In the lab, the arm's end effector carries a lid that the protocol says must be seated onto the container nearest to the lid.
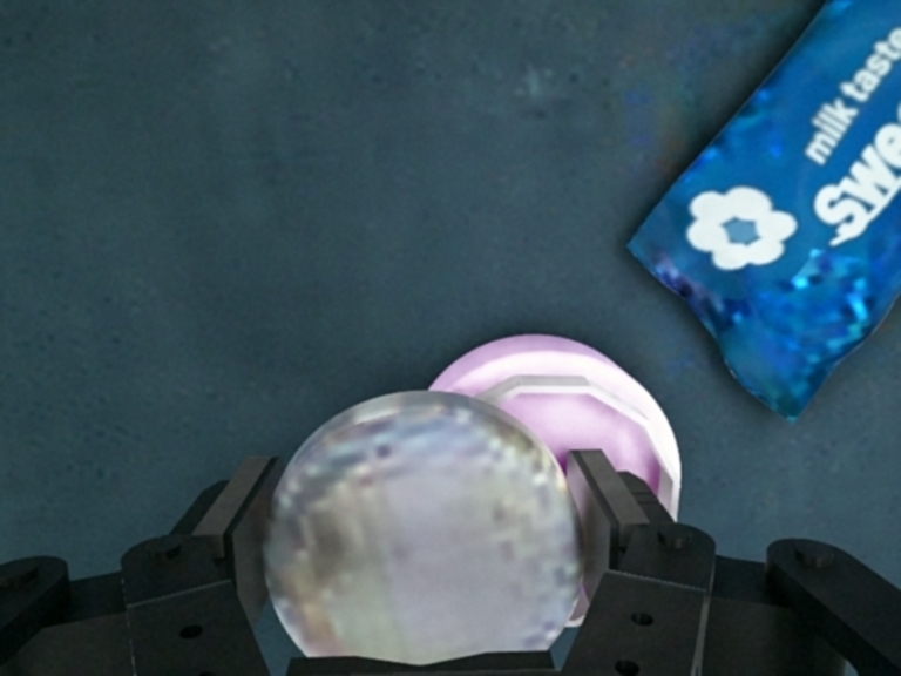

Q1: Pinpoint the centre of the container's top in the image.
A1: (548,511)
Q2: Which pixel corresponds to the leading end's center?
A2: (424,536)
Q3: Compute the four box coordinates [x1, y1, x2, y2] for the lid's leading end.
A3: [272, 389, 575, 669]
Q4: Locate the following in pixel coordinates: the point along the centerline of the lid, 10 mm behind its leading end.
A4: (424,563)
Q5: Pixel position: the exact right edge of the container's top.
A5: (680,489)
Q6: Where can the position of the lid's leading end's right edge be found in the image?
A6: (577,511)
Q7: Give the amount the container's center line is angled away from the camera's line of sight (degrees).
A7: 28 deg
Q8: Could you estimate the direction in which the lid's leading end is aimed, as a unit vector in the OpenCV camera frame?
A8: [-0.03, -0.23, 0.97]
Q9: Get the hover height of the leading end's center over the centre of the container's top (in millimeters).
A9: 4.0 mm
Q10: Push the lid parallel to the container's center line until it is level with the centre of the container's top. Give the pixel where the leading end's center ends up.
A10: (425,526)
